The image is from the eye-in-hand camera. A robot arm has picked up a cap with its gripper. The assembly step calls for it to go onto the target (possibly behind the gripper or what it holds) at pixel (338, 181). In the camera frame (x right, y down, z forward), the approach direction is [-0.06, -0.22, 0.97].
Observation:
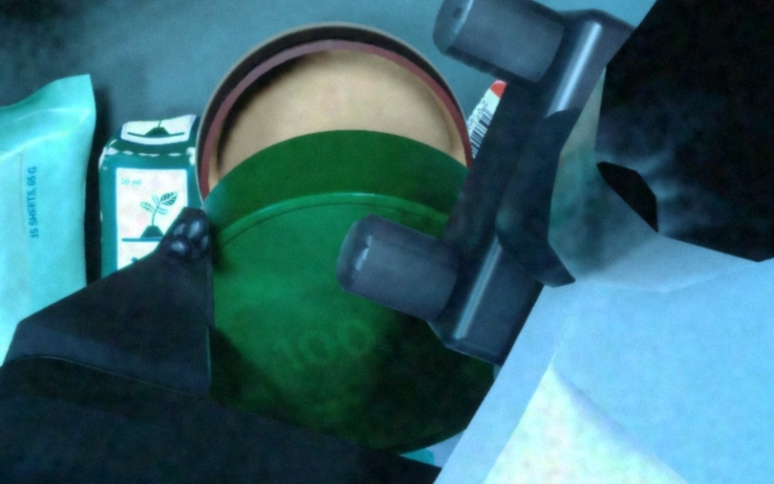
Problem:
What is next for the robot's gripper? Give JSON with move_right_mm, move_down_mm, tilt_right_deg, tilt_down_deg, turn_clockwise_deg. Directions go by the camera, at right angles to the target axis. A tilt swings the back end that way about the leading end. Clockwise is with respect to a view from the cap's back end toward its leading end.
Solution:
{"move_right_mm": -2.1, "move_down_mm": -16.7, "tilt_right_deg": 4, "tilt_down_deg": -22, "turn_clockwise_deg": 0}
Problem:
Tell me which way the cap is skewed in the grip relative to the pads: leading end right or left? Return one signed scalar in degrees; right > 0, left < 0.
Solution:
0.6
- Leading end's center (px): (352, 273)
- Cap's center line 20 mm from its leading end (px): (350, 340)
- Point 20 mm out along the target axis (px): (343, 198)
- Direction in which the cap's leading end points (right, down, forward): [0.02, -0.58, 0.82]
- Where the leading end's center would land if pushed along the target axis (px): (348, 256)
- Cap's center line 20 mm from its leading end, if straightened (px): (358, 303)
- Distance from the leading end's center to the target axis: 0.0168 m
